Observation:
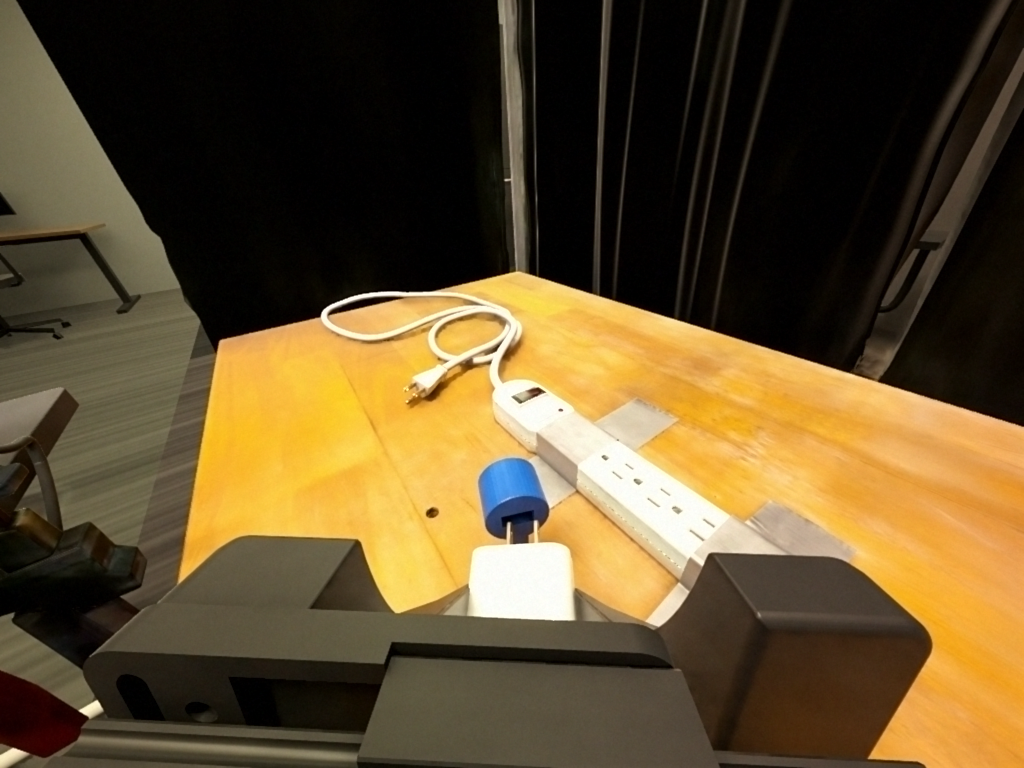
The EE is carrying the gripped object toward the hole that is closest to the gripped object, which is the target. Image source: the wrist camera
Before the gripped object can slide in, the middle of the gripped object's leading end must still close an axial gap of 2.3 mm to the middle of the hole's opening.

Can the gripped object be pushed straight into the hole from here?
Not yet. Tilt the gripped object's rear end 16° to the right and 7° nearer to the camera, pivoting on its leading end. Turn it 11° clockwise, as seen from its rear end. Shift the gripped object 2 mm to the left and 1 mm nearer to the camera. Then push it straight in.

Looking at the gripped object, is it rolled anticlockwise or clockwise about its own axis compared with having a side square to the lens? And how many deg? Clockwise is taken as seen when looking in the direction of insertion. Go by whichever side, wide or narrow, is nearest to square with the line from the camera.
Anticlockwise, 12°

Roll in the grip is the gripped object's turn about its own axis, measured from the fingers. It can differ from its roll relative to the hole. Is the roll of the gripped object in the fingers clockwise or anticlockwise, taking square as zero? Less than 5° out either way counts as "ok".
Anticlockwise
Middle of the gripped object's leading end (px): (523, 522)
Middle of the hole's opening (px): (518, 518)
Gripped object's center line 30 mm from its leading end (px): (522, 593)
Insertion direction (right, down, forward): [-0.22, -0.51, 0.83]
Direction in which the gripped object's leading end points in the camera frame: [0.04, -0.66, 0.75]
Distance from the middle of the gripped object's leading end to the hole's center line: 2 mm
